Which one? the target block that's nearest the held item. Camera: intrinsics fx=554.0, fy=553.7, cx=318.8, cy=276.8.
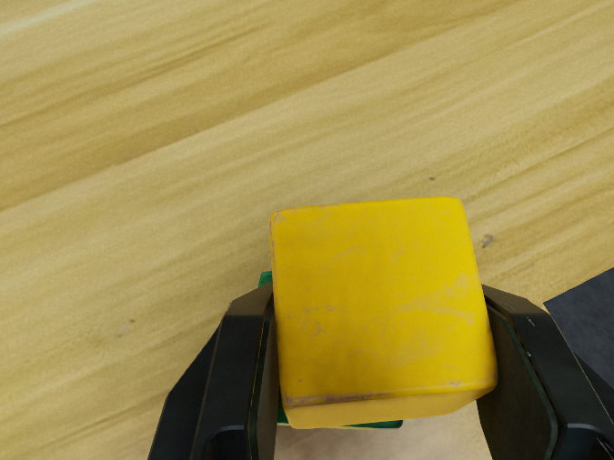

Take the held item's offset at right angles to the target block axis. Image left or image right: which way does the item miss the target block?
Image right
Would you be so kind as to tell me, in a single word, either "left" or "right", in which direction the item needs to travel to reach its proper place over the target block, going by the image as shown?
left
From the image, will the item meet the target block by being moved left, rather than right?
Yes
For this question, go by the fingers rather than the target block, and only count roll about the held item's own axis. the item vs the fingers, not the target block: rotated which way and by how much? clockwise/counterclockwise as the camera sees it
counterclockwise, 5°
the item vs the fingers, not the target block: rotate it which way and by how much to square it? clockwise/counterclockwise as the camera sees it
clockwise, 5°
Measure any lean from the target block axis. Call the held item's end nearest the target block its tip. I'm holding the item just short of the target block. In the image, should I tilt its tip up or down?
Up
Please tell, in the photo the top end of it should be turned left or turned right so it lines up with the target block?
right
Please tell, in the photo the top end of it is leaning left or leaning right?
left
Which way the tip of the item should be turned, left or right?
It should be turned to the left.
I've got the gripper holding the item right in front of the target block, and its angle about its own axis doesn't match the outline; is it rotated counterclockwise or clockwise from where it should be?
It's rotated 8° counterclockwise from where it should be.
